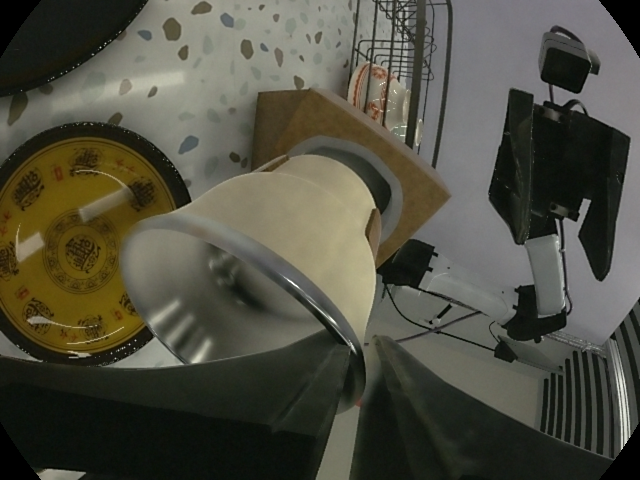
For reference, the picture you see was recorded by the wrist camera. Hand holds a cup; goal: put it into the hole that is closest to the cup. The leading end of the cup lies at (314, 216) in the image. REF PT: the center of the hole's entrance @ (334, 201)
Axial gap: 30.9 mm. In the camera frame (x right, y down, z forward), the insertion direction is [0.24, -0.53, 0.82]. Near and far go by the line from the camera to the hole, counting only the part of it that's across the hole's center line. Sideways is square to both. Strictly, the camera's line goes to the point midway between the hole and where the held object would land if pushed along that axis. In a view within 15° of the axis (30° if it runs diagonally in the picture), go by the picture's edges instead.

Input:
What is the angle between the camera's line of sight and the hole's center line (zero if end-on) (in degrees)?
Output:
26 deg

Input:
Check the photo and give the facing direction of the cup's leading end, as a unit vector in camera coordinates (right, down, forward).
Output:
[0.29, -0.50, 0.82]

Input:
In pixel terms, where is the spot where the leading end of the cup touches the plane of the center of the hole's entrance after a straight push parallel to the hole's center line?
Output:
(327, 193)

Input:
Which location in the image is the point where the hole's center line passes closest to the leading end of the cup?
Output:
(323, 225)

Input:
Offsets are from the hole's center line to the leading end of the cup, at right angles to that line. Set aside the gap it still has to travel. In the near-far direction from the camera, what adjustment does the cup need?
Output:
Move it farther from the camera.

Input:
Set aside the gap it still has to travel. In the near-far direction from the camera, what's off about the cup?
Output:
It's too near the camera.
